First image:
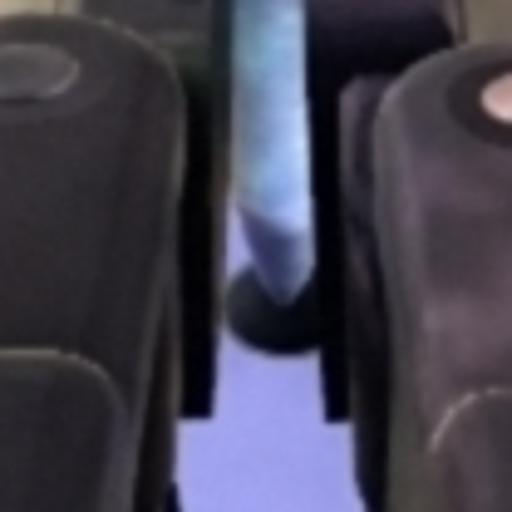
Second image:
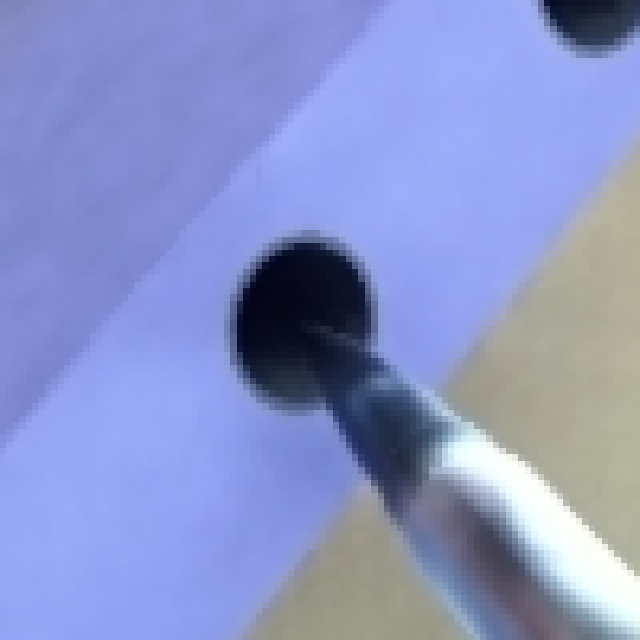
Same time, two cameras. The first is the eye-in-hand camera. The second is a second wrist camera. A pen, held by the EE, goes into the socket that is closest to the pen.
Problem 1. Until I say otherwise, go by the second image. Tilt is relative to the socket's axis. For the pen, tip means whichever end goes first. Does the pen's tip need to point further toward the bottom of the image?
Yes
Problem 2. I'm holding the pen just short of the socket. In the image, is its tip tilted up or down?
Up
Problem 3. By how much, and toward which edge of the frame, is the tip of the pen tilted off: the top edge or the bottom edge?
16° toward the top edge
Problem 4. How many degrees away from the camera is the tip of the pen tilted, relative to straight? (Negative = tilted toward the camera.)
11°
